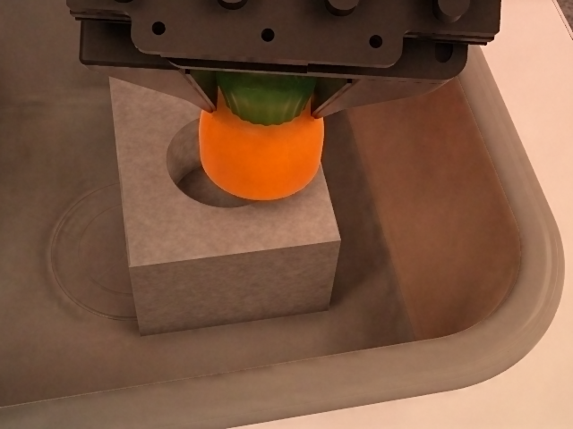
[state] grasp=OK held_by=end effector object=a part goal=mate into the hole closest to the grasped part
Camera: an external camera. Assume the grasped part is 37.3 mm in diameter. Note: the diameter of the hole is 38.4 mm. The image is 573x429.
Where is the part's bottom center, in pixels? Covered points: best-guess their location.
[260, 156]
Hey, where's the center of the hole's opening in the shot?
[226, 158]
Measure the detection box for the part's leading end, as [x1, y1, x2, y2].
[200, 115, 320, 201]
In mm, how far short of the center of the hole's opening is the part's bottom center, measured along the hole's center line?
8.4 mm
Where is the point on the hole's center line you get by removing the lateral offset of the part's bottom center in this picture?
[226, 141]
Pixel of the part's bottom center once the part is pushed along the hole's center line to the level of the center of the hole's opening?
[259, 172]
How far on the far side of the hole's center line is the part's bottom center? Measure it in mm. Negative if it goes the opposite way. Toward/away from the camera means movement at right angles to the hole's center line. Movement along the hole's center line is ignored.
-5.3
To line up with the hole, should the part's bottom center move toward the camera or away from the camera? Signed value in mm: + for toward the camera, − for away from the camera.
-5.3
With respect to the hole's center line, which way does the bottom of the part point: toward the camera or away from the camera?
Toward
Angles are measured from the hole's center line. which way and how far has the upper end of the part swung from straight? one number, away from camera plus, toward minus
+5.4°
